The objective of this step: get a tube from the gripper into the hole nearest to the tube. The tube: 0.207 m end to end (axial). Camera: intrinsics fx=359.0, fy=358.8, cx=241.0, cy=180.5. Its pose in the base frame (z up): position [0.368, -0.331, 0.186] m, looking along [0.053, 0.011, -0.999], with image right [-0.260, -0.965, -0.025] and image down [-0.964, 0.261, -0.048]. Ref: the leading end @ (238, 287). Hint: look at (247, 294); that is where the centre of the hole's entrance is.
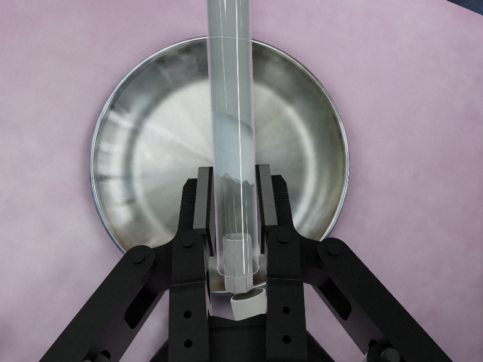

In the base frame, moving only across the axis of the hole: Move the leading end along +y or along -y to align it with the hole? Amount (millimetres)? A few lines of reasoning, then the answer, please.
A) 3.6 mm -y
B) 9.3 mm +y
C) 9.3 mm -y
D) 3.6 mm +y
Move right ≈ 3.4 mm, along [0.00, -1.00, -0.08]
Move to the far side ≈ -2.6 mm, along [0.00, 0.08, -1.00]
y: 3.4 × -1.0 + -2.6 × 0.08 = -3.6 mm
=> A
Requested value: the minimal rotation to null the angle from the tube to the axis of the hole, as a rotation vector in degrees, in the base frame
[0, 11, 13]
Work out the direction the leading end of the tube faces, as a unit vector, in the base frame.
[-0.96, 0.23, -0.19]
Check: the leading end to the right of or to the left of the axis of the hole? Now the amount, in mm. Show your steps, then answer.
Leading end at (238, 287), hole at (247, 294)
Gap along the axis ≈ 3.8 mm
Pushed straight in, it lands at (240, 294)
Its miss has a component of 6.8 px left
Scale that way ≈ 2.02 px/mm
Offset = 6.8 / 2.02 = 3.4 mm
=> 3.4 mm left
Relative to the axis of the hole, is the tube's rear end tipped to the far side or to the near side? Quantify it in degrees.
12 degrees to the near side
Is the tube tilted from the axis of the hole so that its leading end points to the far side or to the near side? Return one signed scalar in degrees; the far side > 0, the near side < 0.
12
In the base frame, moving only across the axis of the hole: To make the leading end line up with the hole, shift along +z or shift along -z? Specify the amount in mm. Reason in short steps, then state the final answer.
Move right ≈ 3.4 mm, along [0.00, -1.00, -0.08]
Move to the far side ≈ -2.6 mm, along [0.00, 0.08, -1.00]
z: 3.4 × -0.08 + -2.6 × -1.0 = 2.3 mm
=> 2.3 mm +z
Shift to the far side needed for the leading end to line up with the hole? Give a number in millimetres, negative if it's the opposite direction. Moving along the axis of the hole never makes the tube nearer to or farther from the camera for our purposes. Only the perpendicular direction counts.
-2.6
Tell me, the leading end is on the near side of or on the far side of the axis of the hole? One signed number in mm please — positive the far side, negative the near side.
2.6
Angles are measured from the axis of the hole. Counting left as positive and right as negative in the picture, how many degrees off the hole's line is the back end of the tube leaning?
-12°
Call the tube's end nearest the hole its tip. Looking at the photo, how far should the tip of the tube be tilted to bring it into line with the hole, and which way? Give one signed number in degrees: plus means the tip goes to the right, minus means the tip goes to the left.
12°
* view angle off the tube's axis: 66 degrees
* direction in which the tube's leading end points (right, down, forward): [0.04, 0.99, 0.14]
